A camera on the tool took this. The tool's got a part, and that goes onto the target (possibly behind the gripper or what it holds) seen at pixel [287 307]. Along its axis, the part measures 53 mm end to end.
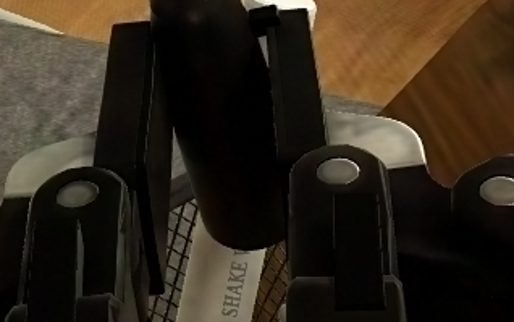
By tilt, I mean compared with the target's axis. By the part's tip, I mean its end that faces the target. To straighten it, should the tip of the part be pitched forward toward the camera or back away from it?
The tip should be pitched forward toward the camera.
